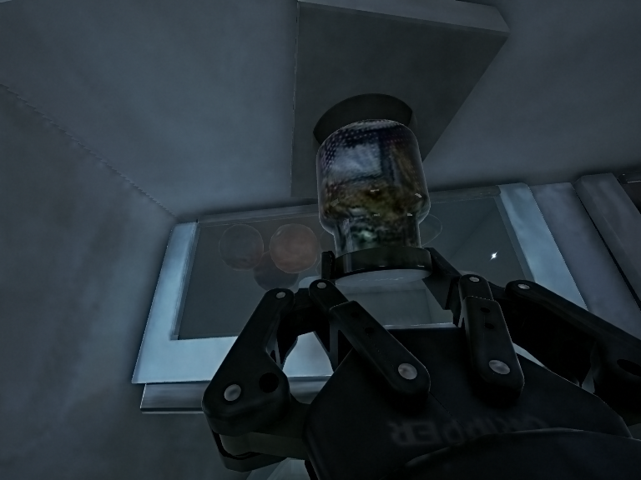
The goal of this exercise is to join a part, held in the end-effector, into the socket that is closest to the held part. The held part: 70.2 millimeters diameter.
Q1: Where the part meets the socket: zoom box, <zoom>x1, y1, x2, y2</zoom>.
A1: <zoom>260, 50, 520, 310</zoom>
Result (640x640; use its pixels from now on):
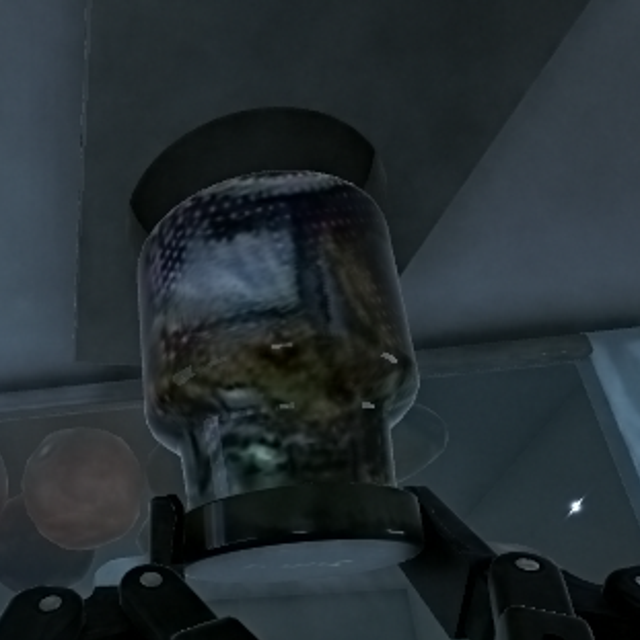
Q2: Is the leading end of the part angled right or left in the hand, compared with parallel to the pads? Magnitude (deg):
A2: 0°
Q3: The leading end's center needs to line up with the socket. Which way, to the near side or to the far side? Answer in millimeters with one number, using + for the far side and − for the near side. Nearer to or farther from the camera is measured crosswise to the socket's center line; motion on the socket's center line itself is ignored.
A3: -5.2
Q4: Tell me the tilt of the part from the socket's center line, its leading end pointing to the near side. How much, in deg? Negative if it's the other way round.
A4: 7
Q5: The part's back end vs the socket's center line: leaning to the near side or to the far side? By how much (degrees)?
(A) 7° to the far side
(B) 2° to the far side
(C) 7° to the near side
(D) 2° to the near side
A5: A
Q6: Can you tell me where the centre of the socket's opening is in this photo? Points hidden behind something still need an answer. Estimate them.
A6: (253, 226)
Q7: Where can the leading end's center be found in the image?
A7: (257, 254)
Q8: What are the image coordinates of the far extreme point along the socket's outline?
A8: (264, 307)
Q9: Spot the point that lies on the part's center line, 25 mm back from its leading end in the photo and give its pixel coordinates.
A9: (267, 330)
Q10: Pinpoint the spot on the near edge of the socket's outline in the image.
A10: (238, 111)
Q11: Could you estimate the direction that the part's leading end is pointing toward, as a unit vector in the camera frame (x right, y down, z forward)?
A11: [-0.05, -0.95, 0.32]
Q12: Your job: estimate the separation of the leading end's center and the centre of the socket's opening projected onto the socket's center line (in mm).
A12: 5.8
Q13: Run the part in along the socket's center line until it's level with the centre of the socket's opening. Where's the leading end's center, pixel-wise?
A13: (255, 240)
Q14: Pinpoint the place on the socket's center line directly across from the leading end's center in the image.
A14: (255, 241)
